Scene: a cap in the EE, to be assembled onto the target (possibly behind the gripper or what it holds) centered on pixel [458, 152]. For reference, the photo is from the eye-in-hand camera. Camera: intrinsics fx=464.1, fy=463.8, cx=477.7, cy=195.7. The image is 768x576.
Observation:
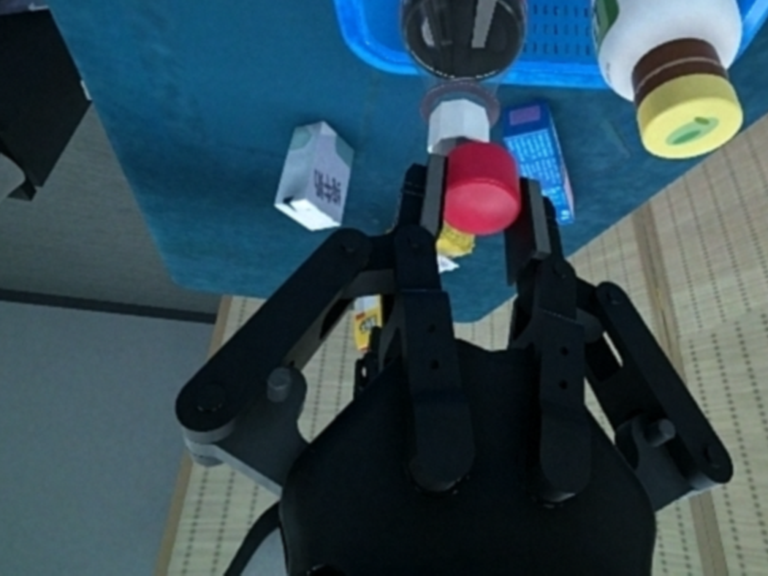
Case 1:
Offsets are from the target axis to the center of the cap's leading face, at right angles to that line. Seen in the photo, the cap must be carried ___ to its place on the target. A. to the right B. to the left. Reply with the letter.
B

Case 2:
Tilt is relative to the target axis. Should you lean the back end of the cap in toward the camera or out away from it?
away
